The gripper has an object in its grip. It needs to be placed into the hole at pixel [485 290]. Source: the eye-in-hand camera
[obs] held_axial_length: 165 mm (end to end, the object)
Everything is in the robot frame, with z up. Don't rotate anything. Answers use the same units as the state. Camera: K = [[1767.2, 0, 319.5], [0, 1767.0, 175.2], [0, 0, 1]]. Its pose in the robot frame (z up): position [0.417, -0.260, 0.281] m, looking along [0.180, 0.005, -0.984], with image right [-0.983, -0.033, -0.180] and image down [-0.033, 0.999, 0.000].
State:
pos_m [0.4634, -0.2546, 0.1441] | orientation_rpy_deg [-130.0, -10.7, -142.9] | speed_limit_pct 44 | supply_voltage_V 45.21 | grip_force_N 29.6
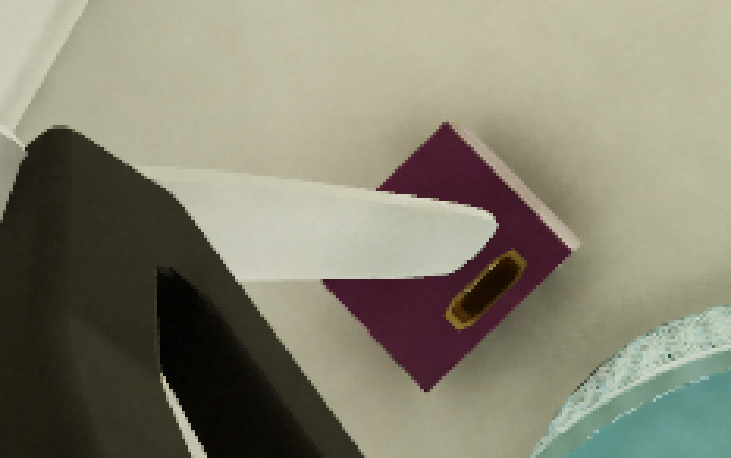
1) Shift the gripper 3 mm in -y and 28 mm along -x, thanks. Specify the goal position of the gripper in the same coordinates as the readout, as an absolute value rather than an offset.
[0.4354, -0.2576, 0.1441]
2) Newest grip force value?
29.6 N
